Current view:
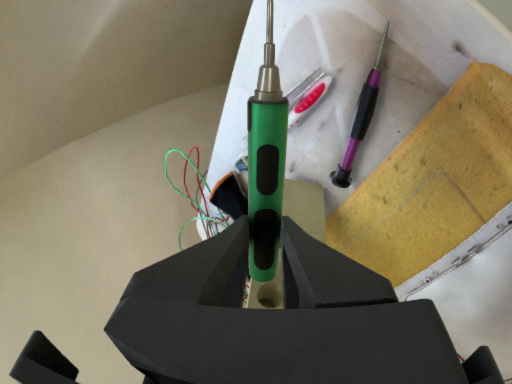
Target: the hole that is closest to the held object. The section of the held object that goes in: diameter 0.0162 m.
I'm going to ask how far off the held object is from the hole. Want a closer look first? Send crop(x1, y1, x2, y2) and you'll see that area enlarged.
crop(180, 180, 330, 330)
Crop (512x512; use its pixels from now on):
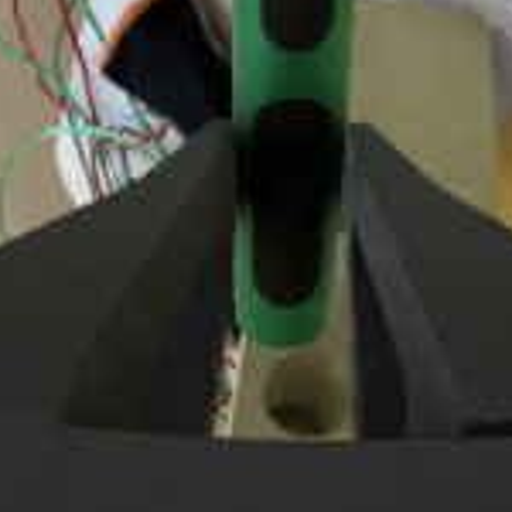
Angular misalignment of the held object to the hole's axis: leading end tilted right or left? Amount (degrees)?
Right, 9 degrees
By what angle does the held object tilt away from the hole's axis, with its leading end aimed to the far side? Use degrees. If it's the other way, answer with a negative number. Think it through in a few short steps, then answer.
If it were straight, the held object would be seen about 27° from end-on
It's seen about 41° from end-on
Its tail end leans 41 - 27 = 14° to the far side, so its leading end points to the near side
So: -14
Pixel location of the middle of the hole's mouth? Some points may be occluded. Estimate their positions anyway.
(308, 393)
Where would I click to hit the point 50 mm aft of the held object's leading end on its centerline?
(292, 66)
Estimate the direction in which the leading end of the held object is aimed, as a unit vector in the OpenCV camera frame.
[-0.01, 0.86, 0.52]
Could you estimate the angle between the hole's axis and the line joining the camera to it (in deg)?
23 degrees
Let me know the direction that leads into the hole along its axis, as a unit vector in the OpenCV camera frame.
[-0.09, 0.69, 0.72]
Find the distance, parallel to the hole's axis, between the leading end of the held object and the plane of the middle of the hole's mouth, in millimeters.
29.7 mm
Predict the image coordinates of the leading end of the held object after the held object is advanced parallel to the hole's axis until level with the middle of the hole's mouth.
(265, 381)
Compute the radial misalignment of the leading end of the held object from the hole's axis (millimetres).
9.0 mm
